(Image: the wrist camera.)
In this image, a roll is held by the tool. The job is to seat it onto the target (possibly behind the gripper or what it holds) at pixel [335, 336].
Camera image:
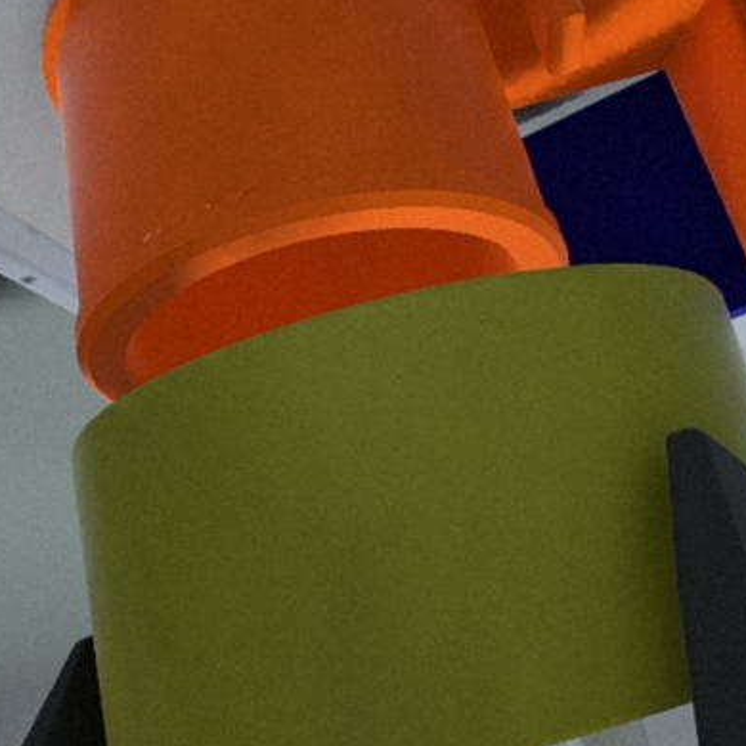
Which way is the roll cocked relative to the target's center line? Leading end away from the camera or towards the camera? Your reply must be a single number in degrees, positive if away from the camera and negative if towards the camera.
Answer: -7.5
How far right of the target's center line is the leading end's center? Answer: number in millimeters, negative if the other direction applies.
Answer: 8.3
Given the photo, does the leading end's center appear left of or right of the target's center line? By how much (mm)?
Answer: right, 8.3 mm
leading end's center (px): (406, 393)
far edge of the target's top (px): (359, 415)
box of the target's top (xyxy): [83, 202, 564, 431]
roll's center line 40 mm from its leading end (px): (476, 677)
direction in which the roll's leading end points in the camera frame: [-0.24, -0.91, 0.33]
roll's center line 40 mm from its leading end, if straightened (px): (476, 676)
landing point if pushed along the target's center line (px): (388, 321)
